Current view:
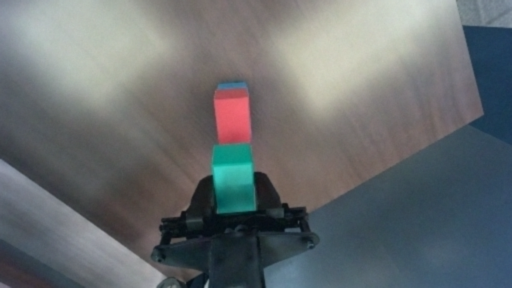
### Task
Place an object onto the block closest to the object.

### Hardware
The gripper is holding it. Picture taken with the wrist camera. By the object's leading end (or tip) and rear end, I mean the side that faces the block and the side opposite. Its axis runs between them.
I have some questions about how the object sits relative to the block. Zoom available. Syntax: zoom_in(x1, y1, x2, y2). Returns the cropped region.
zoom_in(160, 50, 370, 260)
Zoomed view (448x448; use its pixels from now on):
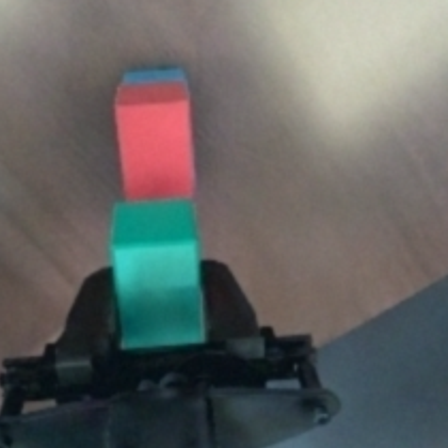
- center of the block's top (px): [157, 173]
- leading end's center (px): [158, 261]
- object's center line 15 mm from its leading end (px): [159, 286]
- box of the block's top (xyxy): [113, 100, 196, 239]
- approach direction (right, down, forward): [-0.09, -0.45, 0.89]
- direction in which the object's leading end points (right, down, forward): [-0.09, -0.53, 0.84]
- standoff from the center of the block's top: 17.8 mm
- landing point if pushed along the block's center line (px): [158, 238]

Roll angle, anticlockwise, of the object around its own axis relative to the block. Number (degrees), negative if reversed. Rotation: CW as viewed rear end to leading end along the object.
0

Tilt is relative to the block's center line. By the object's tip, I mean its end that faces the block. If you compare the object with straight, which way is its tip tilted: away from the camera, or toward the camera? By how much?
Toward the camera, 5 degrees

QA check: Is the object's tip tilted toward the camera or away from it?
The tip is tilted 5° toward the camera.

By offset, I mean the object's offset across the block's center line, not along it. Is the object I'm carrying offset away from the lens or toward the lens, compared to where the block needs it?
It's offset away from the lens.
